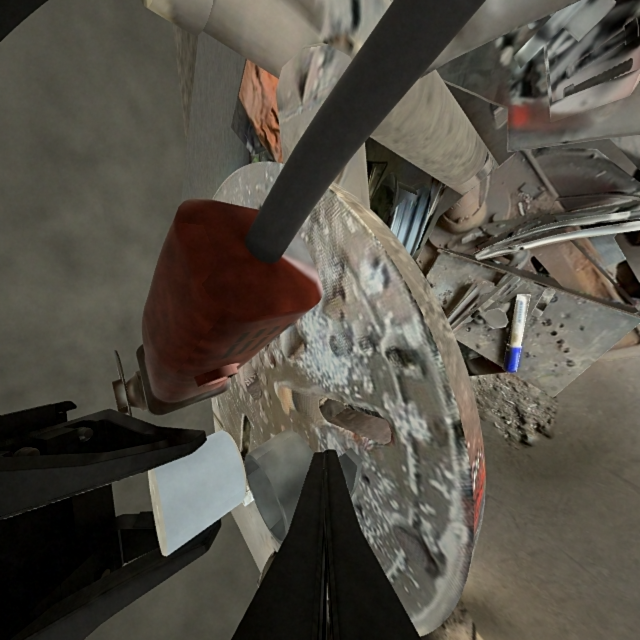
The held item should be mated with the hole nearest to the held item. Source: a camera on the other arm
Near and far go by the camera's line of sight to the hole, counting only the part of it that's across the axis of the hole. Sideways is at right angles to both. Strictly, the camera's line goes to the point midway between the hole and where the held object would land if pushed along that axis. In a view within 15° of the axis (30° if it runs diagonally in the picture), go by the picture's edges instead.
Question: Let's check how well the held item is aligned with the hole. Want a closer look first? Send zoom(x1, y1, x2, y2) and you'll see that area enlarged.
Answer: zoom(90, 390, 320, 620)
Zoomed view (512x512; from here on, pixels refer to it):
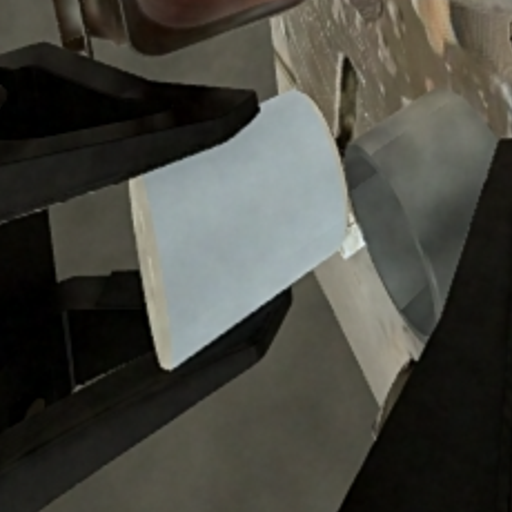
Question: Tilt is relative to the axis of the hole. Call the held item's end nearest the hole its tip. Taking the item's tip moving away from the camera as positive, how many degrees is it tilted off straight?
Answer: 6°
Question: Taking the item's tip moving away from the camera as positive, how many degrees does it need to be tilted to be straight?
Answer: -6°
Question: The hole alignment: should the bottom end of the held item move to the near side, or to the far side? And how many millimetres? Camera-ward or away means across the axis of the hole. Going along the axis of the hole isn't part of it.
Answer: Near side, 11.0 mm
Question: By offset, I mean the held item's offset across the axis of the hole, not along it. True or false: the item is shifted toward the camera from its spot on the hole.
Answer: False
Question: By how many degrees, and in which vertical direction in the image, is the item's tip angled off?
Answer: 3° down
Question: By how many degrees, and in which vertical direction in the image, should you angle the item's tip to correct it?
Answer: 3° up
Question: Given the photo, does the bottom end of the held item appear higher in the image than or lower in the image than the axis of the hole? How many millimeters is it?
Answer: Higher, 20.7 mm
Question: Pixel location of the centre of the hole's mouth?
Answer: (386, 239)
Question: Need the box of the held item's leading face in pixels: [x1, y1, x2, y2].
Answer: [289, 86, 352, 245]
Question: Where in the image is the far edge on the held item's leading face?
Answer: (299, 180)
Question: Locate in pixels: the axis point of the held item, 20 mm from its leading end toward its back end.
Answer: (219, 218)
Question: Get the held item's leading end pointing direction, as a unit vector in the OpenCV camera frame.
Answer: [0.71, -0.09, 0.70]
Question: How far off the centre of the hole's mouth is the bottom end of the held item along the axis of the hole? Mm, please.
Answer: 4.6 mm
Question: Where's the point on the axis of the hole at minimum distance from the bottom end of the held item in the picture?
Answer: (366, 256)
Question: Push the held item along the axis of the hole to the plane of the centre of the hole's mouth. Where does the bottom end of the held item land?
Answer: (336, 150)
